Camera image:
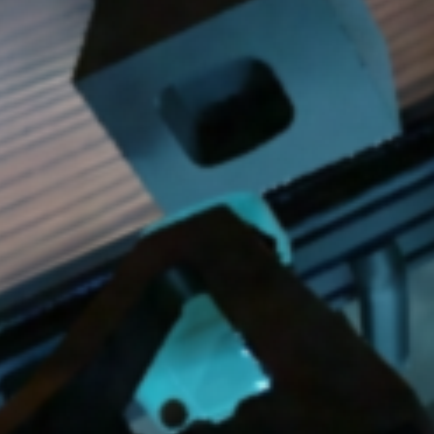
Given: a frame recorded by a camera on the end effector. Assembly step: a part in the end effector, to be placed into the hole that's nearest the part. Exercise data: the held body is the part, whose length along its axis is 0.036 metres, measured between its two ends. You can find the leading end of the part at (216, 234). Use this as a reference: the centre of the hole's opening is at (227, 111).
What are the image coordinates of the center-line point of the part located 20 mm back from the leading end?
(212, 314)

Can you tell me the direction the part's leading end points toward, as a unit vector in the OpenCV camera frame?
[0.00, -0.52, 0.86]

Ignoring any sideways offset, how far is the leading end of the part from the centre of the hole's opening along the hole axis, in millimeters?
31.8 mm

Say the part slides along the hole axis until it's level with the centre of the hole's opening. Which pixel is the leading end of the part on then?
(224, 132)

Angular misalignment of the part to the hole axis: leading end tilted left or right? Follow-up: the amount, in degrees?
1° left

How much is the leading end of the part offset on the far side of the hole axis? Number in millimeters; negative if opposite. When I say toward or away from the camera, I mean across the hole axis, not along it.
4.7

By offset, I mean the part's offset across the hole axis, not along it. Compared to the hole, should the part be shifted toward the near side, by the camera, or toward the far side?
Toward the near side, 4.7 mm.
